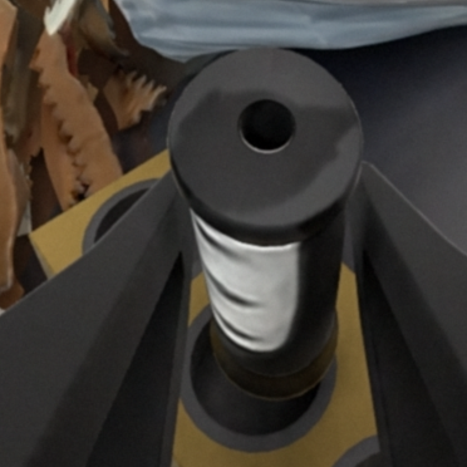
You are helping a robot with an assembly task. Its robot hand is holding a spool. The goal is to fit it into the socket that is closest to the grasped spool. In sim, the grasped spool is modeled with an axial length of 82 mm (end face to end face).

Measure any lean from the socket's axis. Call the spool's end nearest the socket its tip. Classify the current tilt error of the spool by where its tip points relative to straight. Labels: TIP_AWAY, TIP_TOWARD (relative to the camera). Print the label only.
TIP_AWAY
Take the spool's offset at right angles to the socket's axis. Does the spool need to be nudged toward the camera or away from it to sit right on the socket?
Toward it
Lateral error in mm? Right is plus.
4 mm
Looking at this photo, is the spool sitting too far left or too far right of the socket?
It's sitting too far right.
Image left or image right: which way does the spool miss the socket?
Image right
